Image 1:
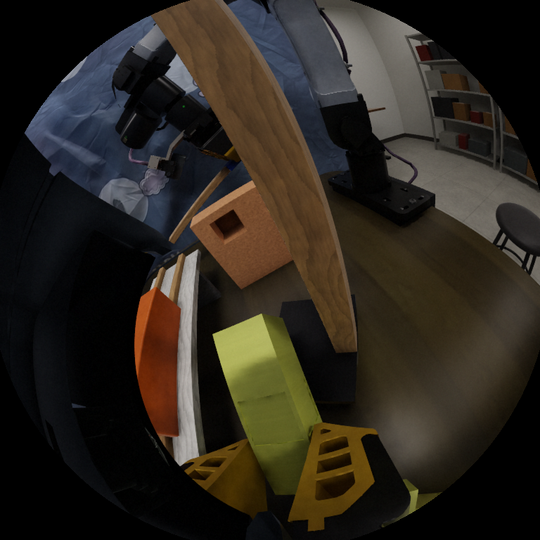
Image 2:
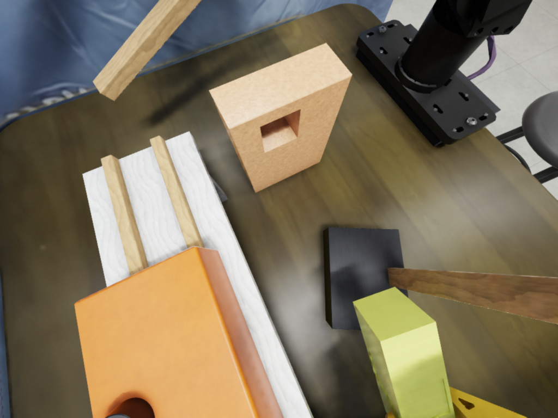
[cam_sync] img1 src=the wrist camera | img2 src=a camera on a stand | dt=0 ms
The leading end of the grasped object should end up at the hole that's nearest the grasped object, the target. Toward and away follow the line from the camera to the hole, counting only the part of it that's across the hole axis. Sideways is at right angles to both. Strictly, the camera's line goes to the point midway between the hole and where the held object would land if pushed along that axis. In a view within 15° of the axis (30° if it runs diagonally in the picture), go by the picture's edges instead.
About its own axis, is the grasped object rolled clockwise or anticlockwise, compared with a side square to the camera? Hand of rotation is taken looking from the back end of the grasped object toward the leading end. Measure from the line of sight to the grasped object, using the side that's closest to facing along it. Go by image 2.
Clockwise

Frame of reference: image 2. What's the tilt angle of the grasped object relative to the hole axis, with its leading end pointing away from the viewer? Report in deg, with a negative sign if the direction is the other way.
-22.8

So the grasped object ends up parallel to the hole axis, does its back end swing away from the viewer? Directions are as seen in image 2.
No

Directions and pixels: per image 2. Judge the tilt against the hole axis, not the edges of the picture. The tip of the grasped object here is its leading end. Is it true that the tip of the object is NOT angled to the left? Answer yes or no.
yes

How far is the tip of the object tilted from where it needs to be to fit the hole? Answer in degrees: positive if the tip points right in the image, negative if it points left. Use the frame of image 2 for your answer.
+13.8°

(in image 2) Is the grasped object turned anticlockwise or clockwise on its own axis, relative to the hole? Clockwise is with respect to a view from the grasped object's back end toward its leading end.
Anticlockwise

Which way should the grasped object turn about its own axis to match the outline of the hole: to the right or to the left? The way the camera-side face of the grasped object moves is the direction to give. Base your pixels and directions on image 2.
Right

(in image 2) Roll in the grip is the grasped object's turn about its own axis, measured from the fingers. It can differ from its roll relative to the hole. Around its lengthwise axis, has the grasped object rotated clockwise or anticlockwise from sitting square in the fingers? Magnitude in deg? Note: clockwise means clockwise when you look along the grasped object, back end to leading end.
6.4 degrees anticlockwise
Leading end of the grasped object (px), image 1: (249, 326)
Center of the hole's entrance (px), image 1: (228, 227)
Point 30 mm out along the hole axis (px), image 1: (230, 239)
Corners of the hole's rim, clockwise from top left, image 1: (209, 224), (233, 209), (247, 230), (224, 244)
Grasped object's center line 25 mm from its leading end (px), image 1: (264, 369)
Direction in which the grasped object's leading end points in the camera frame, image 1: [-0.33, -0.84, 0.42]
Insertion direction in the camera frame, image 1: [-0.26, -0.57, 0.78]
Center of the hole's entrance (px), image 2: (280, 133)
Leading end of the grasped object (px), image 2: (388, 310)
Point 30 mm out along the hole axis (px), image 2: (299, 164)
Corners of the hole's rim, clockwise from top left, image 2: (260, 126), (300, 108), (297, 137), (264, 153)
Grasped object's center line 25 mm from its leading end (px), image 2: (397, 344)
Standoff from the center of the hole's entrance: 137.0 mm
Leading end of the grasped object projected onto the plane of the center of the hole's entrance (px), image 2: (280, 133)
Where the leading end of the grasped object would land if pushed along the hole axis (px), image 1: (228, 227)
